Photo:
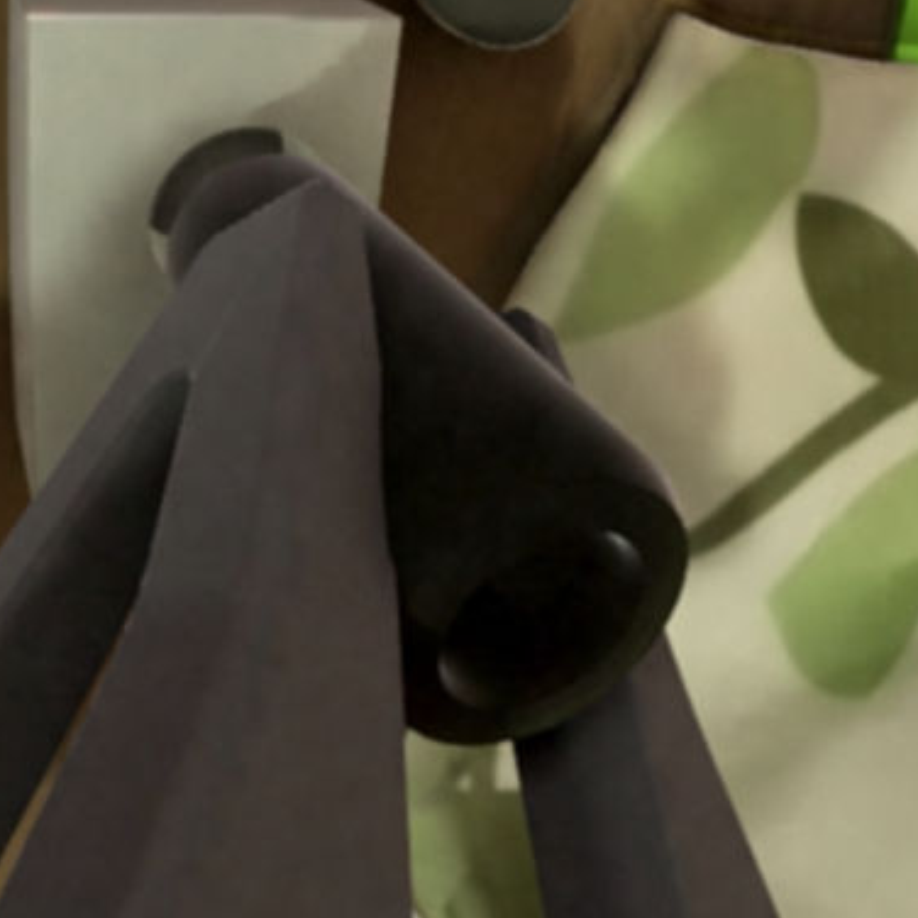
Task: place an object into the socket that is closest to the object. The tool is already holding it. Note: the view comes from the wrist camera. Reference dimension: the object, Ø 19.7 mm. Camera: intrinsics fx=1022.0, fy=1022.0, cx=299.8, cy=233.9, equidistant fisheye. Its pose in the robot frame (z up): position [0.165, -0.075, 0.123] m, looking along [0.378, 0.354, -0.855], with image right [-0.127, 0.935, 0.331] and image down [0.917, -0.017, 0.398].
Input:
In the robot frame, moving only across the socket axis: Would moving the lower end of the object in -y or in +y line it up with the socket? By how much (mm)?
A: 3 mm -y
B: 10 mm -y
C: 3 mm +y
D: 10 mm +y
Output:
C
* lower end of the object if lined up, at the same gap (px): [291, 282]
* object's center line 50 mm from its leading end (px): [509, 576]
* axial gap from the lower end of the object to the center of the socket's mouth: 16 mm
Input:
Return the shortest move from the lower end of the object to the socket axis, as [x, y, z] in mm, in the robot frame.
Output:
[3.8, 3.3, 0.0]
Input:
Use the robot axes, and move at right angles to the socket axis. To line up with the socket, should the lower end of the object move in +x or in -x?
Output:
+x
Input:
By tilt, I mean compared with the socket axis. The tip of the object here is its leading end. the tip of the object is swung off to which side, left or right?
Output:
right
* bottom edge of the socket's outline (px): [246, 303]
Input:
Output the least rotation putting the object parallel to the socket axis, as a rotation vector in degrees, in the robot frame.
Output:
[-3, 3, 0]
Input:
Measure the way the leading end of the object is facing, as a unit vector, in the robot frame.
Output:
[0.06, 0.04, -1.00]
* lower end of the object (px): [263, 248]
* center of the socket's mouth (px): [243, 218]
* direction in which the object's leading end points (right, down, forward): [-0.30, -0.34, 0.89]
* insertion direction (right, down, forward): [-0.33, -0.40, 0.86]
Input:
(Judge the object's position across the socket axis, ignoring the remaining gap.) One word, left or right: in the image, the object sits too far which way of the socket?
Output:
left
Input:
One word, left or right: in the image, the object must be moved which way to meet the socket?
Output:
right
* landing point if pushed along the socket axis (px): [218, 186]
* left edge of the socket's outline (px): [149, 231]
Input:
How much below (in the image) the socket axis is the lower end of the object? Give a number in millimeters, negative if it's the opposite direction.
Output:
-4
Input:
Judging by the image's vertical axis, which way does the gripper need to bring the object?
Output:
Down
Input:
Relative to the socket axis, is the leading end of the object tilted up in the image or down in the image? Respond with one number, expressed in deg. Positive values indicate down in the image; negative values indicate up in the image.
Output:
+3.7
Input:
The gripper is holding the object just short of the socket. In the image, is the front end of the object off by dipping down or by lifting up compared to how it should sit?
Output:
down
